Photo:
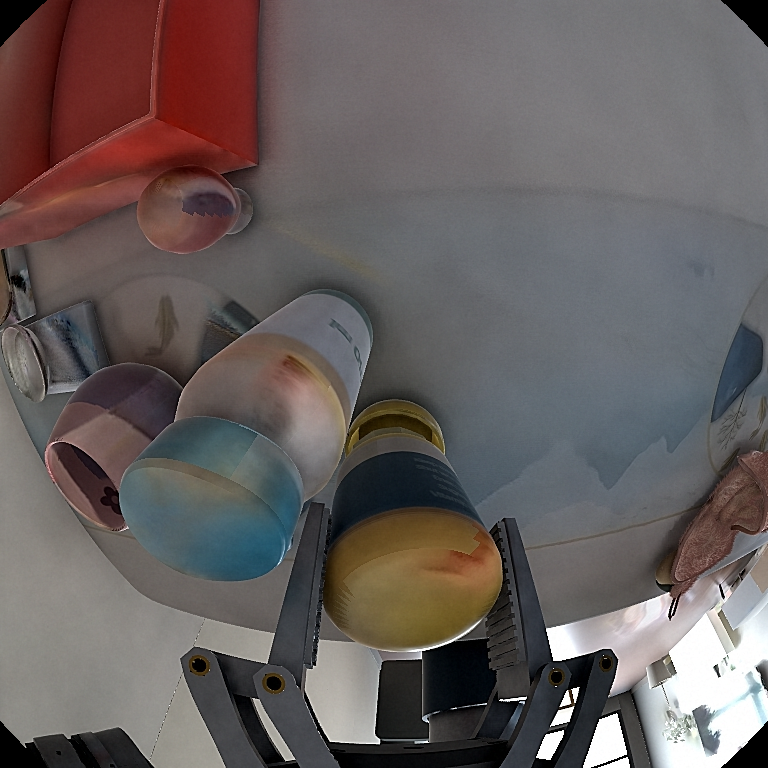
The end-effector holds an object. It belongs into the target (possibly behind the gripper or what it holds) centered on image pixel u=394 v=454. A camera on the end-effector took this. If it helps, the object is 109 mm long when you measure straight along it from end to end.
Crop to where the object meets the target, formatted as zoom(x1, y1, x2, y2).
zoom(300, 330, 650, 680)
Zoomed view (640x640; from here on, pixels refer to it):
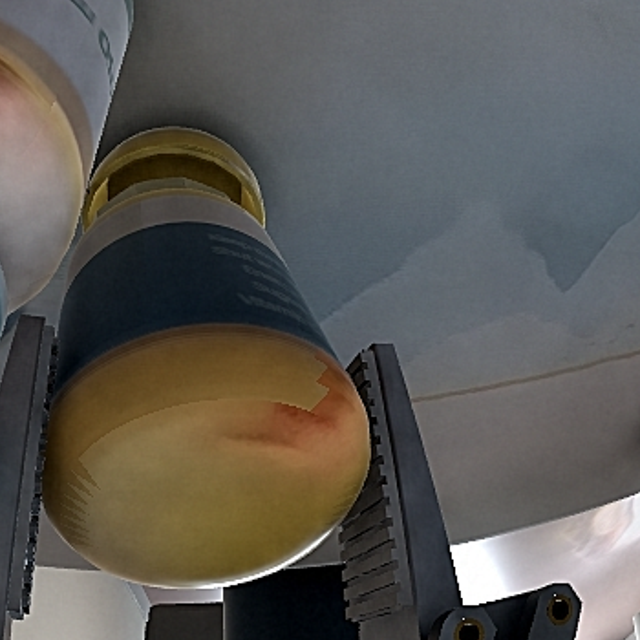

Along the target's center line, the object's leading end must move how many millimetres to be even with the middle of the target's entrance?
12.9 mm

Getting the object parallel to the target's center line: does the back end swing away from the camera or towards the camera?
Away

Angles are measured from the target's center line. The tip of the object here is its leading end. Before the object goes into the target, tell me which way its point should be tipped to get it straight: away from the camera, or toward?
Toward

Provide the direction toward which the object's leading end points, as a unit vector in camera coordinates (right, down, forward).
[-0.05, -0.20, 0.98]

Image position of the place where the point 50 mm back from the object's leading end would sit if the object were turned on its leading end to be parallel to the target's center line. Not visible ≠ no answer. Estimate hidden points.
[160, 374]

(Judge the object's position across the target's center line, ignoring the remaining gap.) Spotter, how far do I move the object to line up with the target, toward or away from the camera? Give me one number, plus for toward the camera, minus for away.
+2.3 mm

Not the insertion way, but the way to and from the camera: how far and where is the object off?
2.3 mm too far from the camera

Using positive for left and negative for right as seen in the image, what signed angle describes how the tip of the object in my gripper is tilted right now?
6°

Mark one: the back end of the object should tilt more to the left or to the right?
left

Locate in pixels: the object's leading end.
[168, 256]
